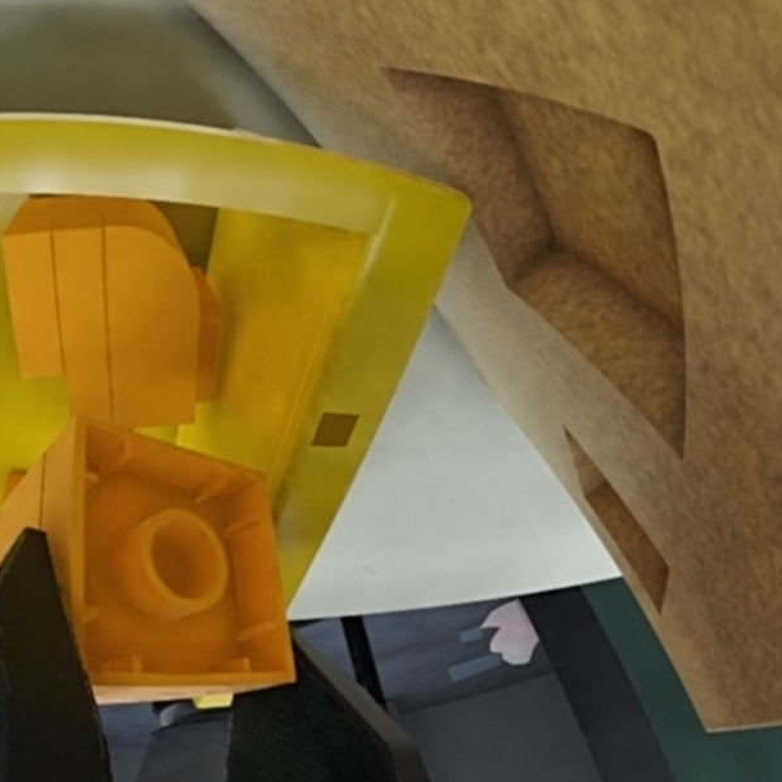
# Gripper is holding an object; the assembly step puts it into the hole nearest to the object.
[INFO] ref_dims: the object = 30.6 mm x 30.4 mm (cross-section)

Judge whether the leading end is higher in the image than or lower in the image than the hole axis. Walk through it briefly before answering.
Leading end at x=190, y=555, hole at x=548, y=244
Gap along the axis ≈ 51.0 mm
Pushed straight in, it lands at x=569, y=276
Its miss has a component of 38.0 px toward the bottom of the picture
Scale that way ≈ 10.4 px/mm
Offset = 38.0 / 10.4 = 3.7 mm
Answer: Lower
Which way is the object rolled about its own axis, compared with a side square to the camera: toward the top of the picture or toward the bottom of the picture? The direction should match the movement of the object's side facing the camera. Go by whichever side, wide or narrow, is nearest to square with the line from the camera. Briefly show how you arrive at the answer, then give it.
Across its leading end, its midline runs from x=182, y=444 to x=203, y=685
Square to the camera, that would run from x=134, y=442 to x=250, y=668
So it's rolled about 29° toward the top of the picture
Answer: Up
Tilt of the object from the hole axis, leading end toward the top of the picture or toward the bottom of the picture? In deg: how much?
5° down
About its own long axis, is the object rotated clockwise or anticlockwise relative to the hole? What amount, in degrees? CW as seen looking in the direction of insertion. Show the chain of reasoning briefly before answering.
Across its leading end, its midline runs from x=182, y=444 to x=203, y=685
Matched to the hole, that would run from x=196, y=450 to x=184, y=684
So it's rolled about 9° clockwise
Answer: 9° clockwise
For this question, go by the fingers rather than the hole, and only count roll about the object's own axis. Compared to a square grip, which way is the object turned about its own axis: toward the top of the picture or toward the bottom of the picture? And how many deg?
9° down
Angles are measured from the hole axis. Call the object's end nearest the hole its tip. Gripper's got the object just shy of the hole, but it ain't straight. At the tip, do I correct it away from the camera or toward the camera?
Away
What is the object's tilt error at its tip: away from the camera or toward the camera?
The tip is off by 16° toward the camera.
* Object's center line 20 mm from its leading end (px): x=108, y=596
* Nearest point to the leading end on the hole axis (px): x=169, y=532
